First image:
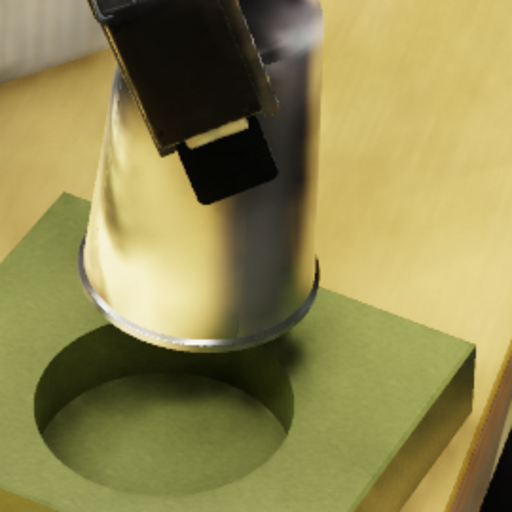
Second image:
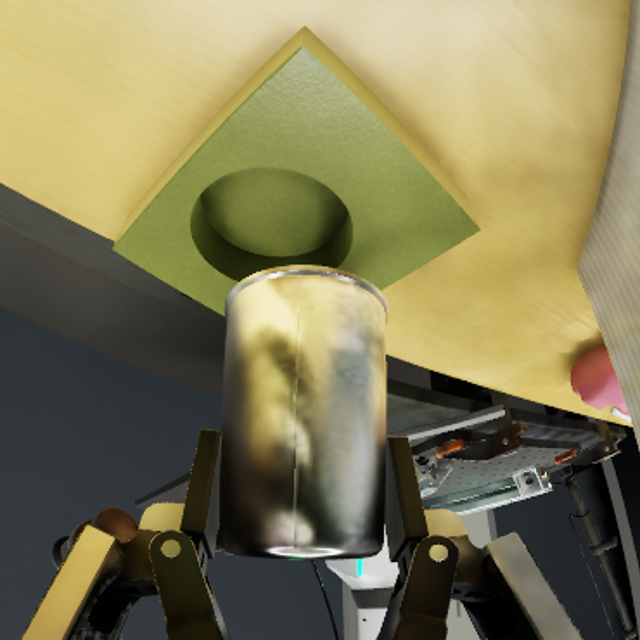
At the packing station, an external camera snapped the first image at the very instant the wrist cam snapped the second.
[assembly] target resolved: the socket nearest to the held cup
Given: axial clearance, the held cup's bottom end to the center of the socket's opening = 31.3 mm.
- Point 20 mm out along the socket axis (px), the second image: [266, 270]
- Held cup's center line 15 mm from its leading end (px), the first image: [203, 228]
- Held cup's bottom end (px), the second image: [306, 315]
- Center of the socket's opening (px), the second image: [270, 236]
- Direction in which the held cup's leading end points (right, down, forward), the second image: [-0.01, -0.72, 0.70]
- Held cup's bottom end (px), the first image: [198, 270]
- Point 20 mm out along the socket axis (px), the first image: [164, 349]

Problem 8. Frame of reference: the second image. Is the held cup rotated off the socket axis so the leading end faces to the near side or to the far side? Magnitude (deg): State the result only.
4° to the near side

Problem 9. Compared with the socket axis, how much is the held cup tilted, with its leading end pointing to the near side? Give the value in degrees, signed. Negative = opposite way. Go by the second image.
4
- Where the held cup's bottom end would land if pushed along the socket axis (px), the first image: [198, 355]

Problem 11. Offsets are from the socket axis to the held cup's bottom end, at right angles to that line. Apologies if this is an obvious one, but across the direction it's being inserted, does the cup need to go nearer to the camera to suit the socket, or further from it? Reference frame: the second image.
nearer
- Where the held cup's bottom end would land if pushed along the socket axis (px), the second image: [307, 259]
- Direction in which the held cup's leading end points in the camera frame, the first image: [-0.10, 0.76, 0.64]
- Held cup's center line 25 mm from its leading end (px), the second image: [305, 373]
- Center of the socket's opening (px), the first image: [164, 403]

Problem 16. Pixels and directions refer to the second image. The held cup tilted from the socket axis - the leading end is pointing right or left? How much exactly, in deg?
0°

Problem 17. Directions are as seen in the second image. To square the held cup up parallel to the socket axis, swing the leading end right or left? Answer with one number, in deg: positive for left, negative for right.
0
